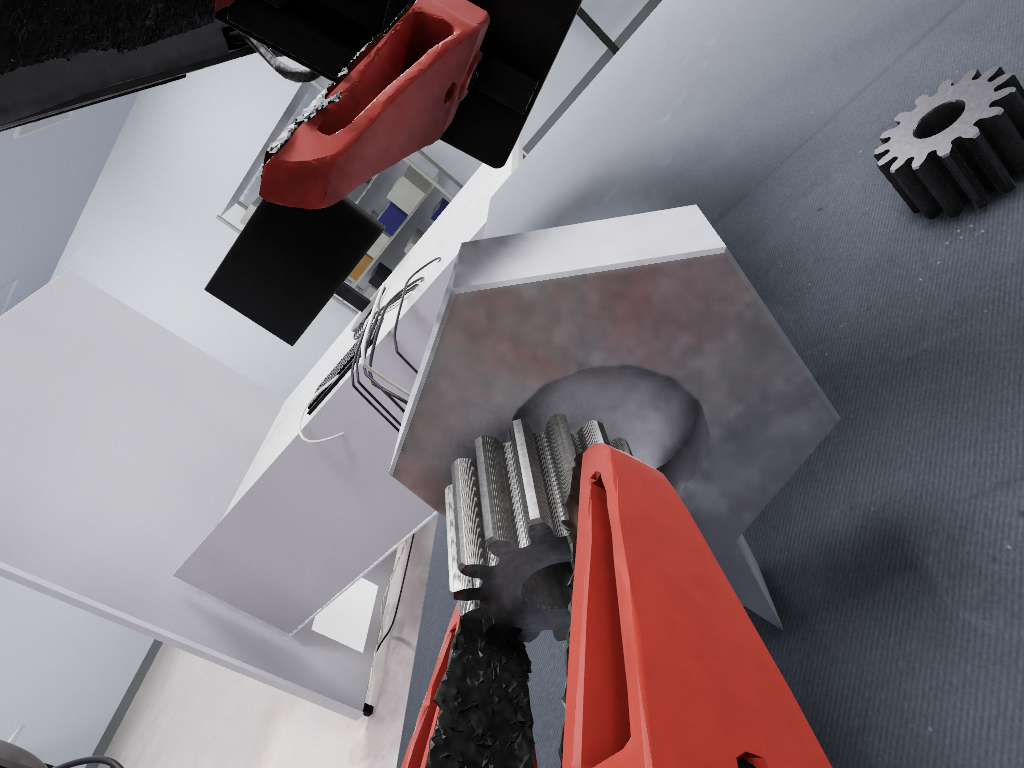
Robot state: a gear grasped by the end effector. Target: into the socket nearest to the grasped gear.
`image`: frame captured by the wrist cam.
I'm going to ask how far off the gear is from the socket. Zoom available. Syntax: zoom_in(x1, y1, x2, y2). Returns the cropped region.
zoom_in(390, 180, 890, 680)
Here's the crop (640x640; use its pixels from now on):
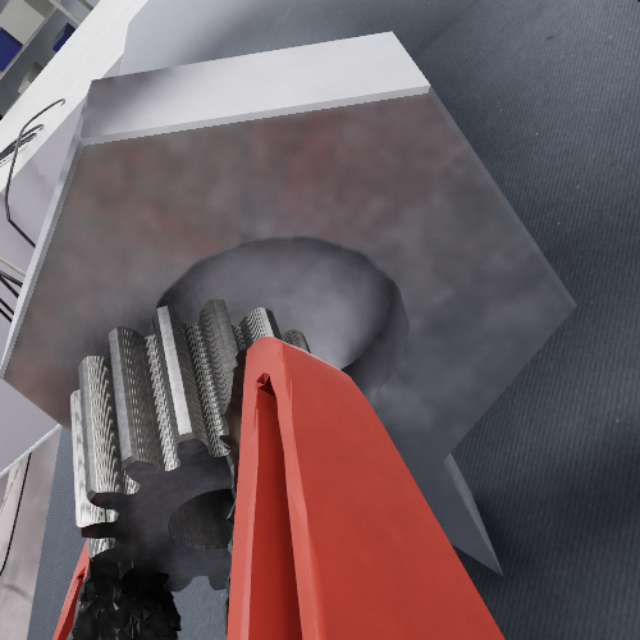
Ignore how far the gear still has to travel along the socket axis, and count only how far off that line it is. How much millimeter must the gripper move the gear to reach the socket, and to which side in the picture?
14.9 mm to the right
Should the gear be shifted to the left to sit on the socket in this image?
No
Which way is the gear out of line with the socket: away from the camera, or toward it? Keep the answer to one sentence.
It is out of line away from the camera.
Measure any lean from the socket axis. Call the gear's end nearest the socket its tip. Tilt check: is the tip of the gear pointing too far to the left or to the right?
left
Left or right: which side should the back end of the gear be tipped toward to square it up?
Left
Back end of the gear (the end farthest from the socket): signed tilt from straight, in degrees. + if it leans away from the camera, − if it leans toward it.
5.8°
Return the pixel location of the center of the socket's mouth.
x=276, y=344
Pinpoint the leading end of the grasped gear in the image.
x=193, y=388
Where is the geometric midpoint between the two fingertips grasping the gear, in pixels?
x=180, y=431
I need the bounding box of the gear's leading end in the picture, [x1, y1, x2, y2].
[72, 297, 312, 463]
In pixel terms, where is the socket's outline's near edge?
x=270, y=235
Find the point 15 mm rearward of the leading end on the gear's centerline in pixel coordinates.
x=208, y=461
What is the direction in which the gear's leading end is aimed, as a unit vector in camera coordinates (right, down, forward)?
[-0.12, -0.63, 0.77]
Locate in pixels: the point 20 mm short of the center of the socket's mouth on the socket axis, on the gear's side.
x=292, y=432
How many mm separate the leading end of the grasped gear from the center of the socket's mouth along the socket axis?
4.0 mm
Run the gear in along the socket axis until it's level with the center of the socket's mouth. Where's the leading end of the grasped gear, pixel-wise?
x=193, y=372
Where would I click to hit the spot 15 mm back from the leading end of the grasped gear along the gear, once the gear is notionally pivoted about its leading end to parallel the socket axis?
x=196, y=456
